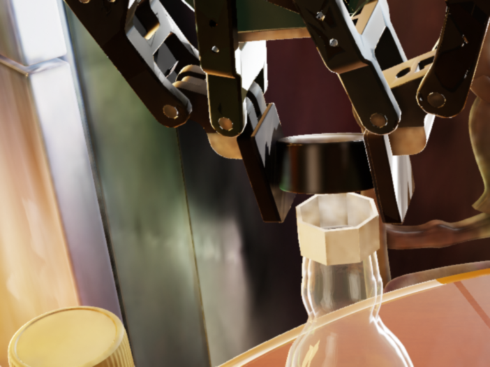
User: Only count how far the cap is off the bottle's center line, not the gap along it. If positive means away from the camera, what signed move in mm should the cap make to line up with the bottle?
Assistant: +2.2 mm
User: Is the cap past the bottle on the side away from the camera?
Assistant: No
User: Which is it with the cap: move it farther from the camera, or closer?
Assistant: Move it farther from the camera, 2.2 mm.
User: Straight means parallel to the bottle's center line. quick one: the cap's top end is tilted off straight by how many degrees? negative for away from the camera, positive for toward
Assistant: -19°
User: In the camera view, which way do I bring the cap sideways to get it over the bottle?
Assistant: To the right
